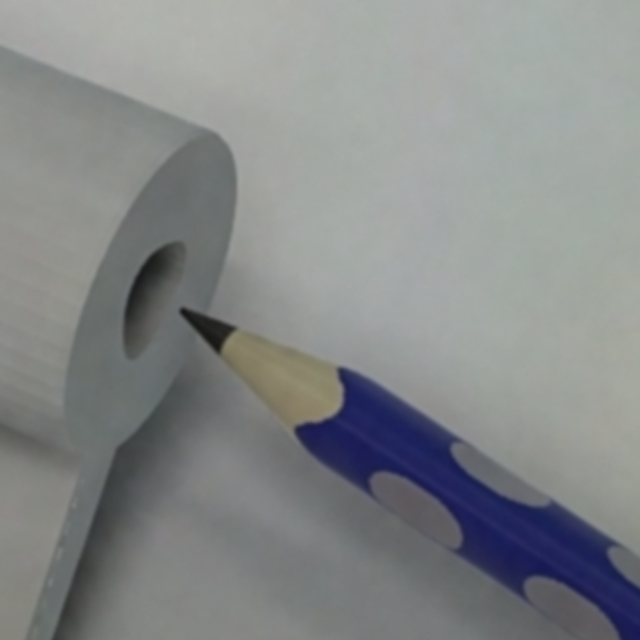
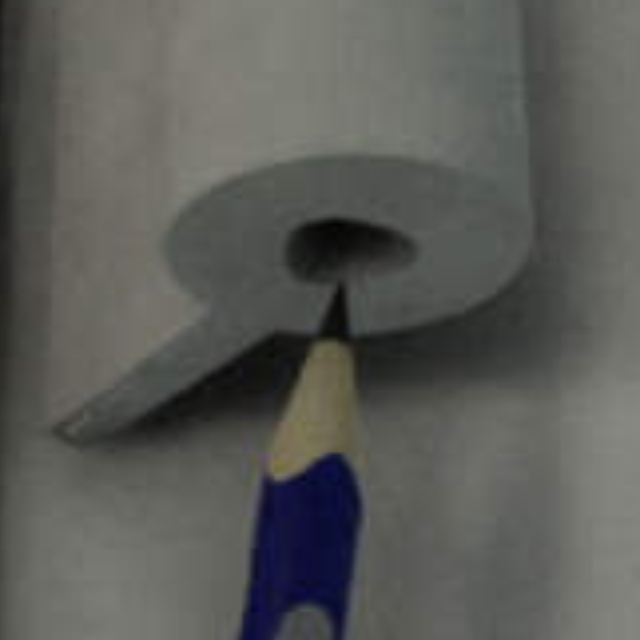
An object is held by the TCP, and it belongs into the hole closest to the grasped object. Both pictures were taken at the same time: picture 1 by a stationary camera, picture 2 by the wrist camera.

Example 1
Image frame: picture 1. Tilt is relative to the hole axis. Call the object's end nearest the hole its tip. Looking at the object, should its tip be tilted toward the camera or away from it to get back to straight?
toward
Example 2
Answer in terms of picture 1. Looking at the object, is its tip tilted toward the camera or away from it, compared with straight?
away
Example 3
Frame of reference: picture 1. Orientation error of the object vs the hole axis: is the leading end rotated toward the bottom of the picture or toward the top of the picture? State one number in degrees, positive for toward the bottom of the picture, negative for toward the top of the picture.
-10
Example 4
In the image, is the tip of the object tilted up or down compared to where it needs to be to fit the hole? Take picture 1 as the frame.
up
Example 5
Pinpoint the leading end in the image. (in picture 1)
(181, 309)
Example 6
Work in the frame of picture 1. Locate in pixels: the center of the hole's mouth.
(152, 297)
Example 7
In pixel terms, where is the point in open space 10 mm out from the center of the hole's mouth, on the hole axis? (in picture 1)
(270, 346)
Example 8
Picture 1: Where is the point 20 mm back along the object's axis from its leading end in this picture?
(394, 453)
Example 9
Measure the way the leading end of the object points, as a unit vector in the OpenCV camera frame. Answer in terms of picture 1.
[-0.74, -0.53, 0.41]
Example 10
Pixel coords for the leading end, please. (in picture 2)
(342, 284)
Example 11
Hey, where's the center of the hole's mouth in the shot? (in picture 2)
(345, 253)
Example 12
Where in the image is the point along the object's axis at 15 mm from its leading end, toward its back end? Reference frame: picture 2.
(309, 486)
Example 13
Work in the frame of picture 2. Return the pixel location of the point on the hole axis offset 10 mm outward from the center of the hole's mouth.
(349, 381)
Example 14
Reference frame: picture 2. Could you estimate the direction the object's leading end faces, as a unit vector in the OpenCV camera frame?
[0.16, -0.95, 0.27]
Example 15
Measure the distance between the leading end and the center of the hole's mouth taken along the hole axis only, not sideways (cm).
0.3
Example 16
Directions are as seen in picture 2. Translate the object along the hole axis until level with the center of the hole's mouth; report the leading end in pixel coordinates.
(341, 251)
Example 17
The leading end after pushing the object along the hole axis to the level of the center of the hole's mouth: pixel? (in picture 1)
(150, 296)
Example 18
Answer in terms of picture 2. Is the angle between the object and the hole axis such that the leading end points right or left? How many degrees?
10 degrees right
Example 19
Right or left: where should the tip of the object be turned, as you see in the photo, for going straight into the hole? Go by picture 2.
left
